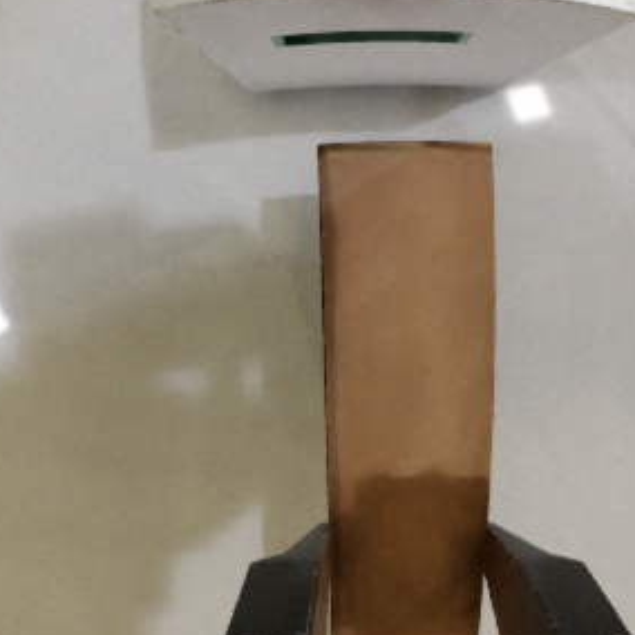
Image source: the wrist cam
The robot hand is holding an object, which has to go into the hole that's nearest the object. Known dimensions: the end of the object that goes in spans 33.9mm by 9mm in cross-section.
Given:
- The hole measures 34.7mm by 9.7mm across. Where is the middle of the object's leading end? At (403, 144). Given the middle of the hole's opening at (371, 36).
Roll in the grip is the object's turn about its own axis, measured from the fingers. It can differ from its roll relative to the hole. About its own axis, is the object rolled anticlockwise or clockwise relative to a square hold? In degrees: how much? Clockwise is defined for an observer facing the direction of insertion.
clockwise, 2 degrees
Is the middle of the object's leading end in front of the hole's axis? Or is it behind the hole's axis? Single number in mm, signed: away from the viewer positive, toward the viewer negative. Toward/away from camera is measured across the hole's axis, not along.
-0.2
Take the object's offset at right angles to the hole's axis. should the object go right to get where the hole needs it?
no
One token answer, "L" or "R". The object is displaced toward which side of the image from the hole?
R
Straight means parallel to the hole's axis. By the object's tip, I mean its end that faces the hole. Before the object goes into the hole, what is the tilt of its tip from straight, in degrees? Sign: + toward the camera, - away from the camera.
-14°
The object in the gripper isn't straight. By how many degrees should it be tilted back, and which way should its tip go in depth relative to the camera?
14°, tip toward the camera
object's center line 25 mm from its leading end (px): (407, 259)
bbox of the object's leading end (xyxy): [317, 137, 492, 154]
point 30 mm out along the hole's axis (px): (379, 172)
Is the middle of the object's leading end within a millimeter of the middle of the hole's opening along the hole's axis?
no
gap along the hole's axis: 24.0 mm
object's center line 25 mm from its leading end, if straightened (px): (407, 259)
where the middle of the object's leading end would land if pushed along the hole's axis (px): (398, 35)
